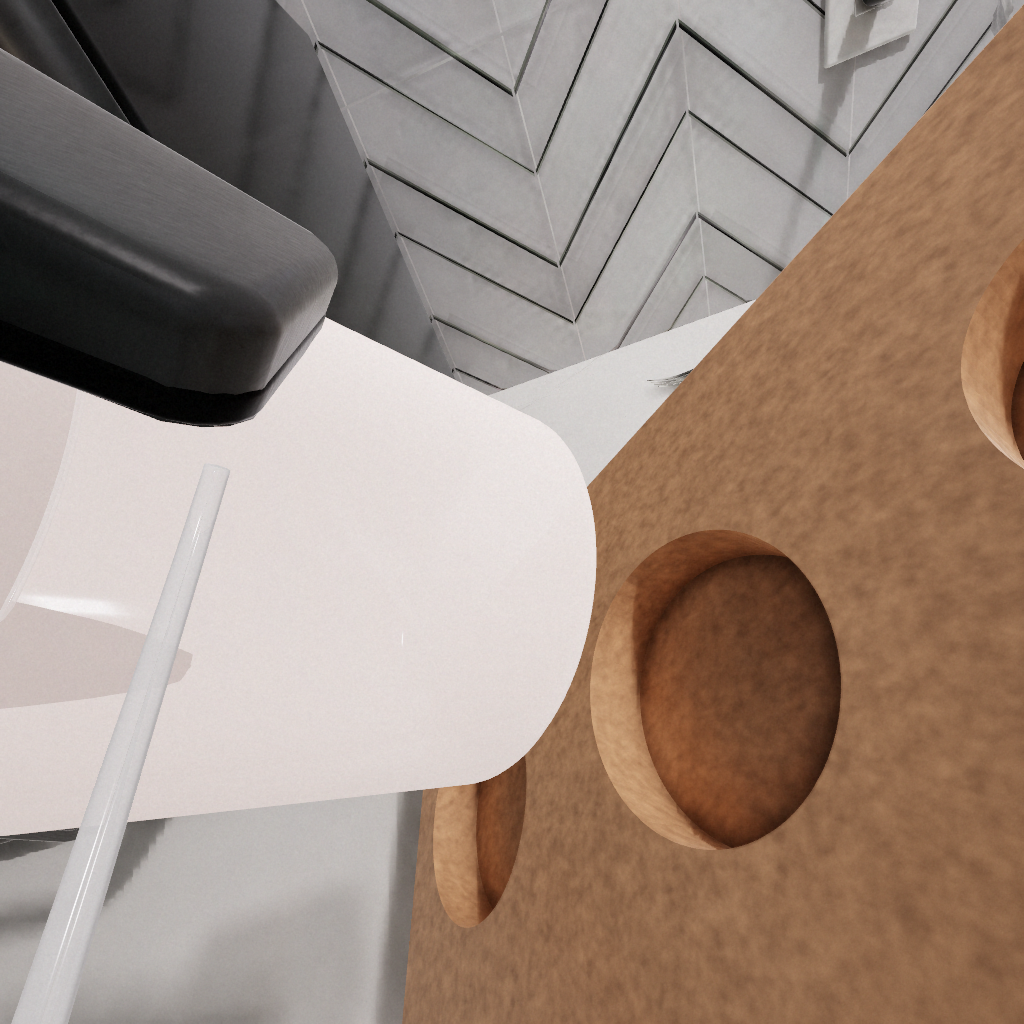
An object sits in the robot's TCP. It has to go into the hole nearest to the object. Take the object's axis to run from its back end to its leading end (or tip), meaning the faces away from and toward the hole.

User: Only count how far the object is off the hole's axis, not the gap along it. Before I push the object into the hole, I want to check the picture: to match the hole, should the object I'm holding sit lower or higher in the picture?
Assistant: lower
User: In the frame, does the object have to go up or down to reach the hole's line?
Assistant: It has to go down in the frame.
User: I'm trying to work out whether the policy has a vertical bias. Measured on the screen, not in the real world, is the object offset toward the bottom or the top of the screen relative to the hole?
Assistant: Top
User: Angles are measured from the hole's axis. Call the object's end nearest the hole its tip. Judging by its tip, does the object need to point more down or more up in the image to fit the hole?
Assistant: down
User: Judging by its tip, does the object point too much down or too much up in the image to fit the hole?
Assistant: up
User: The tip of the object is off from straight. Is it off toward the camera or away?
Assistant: away
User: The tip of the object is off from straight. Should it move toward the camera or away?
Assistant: toward
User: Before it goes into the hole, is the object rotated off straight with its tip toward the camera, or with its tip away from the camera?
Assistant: It's rotated with its tip away from the camera.
